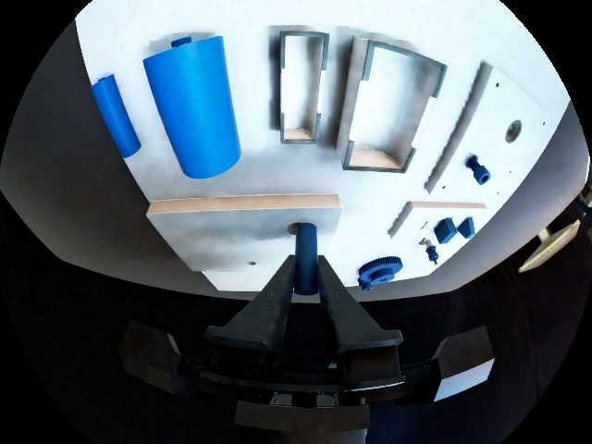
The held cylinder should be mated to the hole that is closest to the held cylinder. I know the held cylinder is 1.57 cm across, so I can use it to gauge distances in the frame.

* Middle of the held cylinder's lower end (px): (306, 228)
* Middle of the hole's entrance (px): (297, 229)
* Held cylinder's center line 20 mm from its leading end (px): (306, 252)
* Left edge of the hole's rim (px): (286, 230)
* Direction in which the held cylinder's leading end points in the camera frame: [0.03, -0.83, 0.56]
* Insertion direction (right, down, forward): [-0.06, -0.80, 0.59]
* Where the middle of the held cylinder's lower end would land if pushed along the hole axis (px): (306, 227)
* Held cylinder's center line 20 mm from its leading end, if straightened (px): (308, 251)
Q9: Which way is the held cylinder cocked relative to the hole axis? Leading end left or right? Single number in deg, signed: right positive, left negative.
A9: 5
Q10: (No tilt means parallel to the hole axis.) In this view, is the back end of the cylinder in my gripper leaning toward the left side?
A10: Yes
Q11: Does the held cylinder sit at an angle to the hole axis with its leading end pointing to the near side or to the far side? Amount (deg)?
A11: 2° to the near side
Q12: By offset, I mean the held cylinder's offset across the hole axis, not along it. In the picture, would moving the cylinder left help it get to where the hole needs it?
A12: Yes
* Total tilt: 5°
